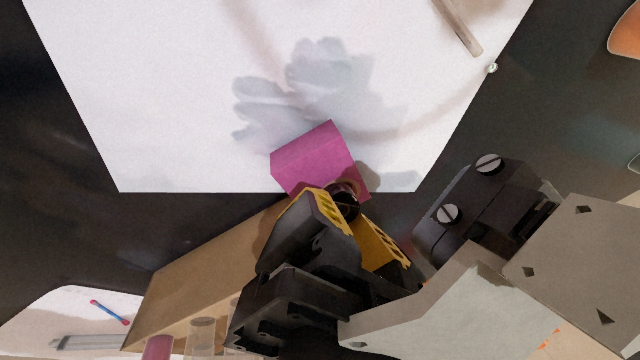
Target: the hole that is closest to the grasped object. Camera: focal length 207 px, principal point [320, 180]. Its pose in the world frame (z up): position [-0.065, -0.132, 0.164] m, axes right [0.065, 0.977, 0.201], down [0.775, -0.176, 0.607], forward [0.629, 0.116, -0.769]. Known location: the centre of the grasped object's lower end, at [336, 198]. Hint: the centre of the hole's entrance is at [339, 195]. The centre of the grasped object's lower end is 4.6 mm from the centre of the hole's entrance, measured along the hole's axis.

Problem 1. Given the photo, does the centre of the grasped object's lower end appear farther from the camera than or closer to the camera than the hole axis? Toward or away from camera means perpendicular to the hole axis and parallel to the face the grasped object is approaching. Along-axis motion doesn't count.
Closer
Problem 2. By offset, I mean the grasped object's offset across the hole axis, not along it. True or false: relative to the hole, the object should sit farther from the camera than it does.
True
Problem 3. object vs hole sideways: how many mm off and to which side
3.7 mm, left
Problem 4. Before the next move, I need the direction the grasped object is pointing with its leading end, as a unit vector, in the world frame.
[0.27, 0.05, -0.96]
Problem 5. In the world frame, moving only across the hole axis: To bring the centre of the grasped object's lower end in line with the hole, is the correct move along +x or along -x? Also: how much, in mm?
1.4 mm +x
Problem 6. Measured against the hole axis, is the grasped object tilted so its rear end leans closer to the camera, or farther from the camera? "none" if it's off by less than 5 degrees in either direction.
Closer
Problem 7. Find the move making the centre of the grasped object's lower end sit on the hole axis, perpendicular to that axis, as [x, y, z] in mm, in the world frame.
[1.4, 4.3, 0.0]
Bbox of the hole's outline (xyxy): [322, 181, 356, 208]
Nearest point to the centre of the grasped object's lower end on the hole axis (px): [341, 198]
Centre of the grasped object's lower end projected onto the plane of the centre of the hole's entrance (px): [335, 195]
